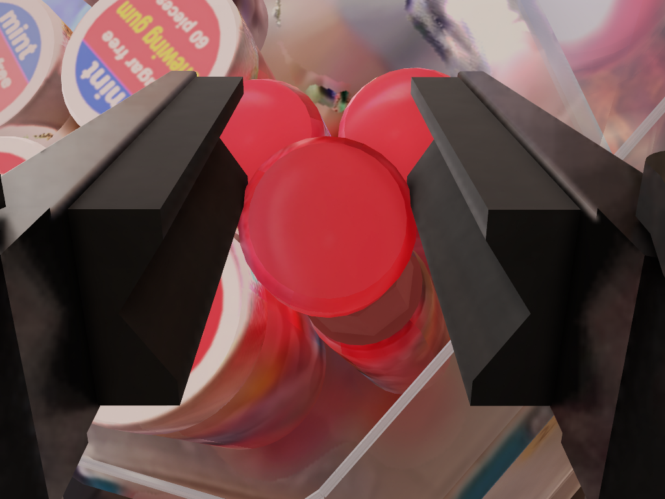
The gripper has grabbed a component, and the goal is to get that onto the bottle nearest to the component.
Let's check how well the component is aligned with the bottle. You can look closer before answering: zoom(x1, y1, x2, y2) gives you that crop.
zoom(200, 140, 460, 400)
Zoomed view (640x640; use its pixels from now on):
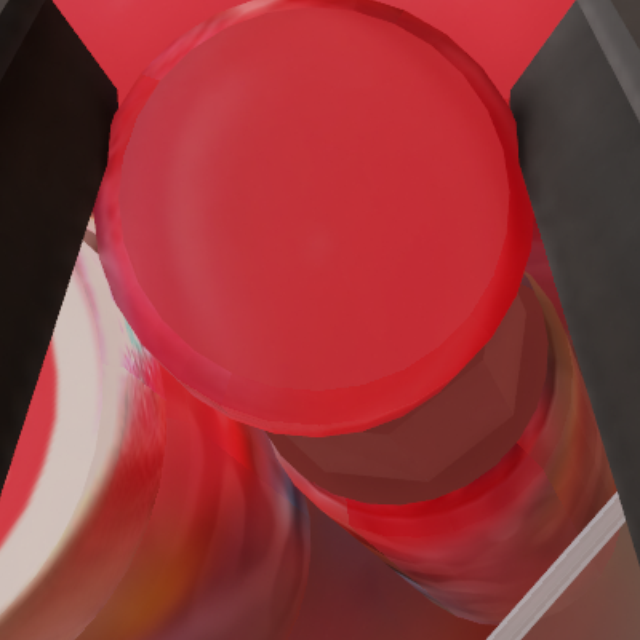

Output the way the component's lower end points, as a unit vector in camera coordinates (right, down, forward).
[-0.01, 0.14, 0.99]

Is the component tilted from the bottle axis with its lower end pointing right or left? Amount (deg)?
13.4° left

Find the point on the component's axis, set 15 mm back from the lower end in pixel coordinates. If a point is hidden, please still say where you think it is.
(314, 208)

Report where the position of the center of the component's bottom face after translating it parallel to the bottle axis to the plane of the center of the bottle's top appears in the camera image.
(334, 272)

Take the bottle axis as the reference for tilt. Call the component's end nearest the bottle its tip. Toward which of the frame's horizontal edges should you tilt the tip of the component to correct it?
Toward the bottom edge

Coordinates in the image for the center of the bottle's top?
(351, 291)

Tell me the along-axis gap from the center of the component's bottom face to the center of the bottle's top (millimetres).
6.9

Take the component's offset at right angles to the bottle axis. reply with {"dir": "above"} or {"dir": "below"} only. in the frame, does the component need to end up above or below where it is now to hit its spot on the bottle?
{"dir": "below"}

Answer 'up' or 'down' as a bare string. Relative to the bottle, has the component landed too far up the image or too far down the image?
up

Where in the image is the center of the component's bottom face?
(314, 243)

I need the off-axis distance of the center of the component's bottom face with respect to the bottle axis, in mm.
2.1
